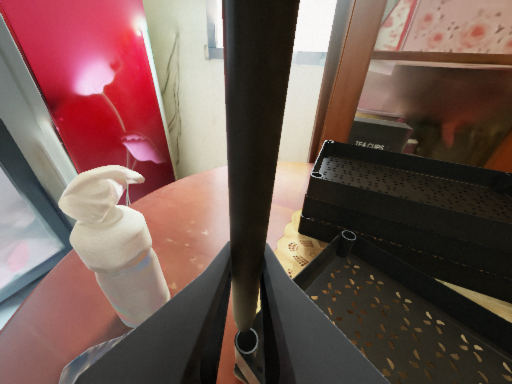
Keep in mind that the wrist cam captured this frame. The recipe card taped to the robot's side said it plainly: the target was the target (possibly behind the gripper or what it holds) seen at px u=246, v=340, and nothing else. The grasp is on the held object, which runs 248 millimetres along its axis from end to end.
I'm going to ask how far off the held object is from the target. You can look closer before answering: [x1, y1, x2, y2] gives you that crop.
[200, 284, 300, 384]
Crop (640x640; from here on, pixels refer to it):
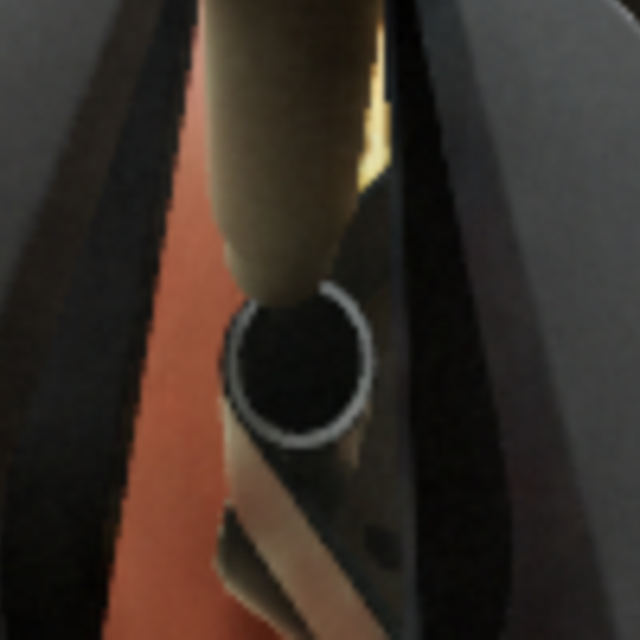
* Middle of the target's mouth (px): [300, 358]
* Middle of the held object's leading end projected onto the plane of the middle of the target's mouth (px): [279, 268]
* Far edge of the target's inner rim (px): [304, 291]
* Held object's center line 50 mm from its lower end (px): [291, 45]

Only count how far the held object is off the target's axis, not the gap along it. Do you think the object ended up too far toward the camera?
No

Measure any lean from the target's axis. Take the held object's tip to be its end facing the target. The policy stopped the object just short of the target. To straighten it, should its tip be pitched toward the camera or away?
Its tip should be pitched toward the camera.
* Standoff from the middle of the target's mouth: 6.3 mm
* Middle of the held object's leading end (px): [280, 243]
